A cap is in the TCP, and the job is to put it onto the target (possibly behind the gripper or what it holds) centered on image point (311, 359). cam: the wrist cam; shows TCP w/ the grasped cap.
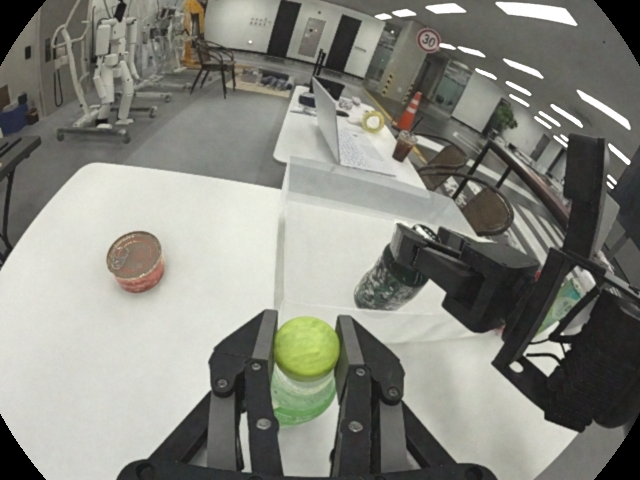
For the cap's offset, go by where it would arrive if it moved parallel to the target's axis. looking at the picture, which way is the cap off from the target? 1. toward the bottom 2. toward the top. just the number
2

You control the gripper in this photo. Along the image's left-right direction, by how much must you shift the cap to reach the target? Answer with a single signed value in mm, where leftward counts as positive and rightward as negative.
-3.9 mm

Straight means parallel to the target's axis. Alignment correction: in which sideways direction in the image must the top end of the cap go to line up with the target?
Right

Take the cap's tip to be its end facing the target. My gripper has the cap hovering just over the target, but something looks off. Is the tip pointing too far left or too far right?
Too far right.

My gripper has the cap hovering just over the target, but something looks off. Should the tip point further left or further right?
Further left.
